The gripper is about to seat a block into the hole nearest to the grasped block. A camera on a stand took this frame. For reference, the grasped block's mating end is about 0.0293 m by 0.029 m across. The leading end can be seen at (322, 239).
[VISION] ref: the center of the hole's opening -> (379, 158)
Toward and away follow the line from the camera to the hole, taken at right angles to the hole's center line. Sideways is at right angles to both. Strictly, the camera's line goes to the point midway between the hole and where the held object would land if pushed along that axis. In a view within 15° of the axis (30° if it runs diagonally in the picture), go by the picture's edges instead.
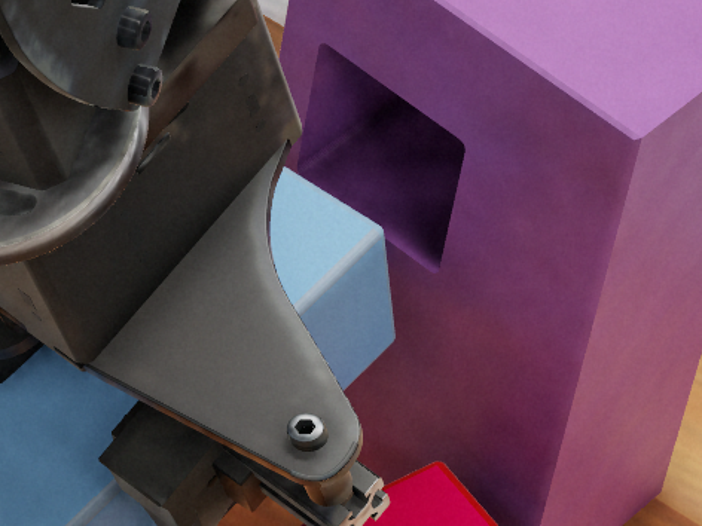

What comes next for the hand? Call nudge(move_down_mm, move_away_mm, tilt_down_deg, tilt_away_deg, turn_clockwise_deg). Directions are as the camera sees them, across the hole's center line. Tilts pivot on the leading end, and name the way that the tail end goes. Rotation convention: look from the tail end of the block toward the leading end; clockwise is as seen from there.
nudge(-4.9, -9.6, -7, -9, 6)
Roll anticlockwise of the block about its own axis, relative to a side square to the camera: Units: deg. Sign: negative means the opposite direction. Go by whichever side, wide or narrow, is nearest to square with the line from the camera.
30
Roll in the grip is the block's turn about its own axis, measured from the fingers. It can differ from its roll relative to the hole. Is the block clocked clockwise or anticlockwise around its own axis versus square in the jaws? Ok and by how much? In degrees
6 deg anticlockwise
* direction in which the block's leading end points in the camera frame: [0.64, -0.61, 0.46]
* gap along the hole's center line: 11 mm
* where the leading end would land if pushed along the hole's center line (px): (368, 205)
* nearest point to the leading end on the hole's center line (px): (332, 192)
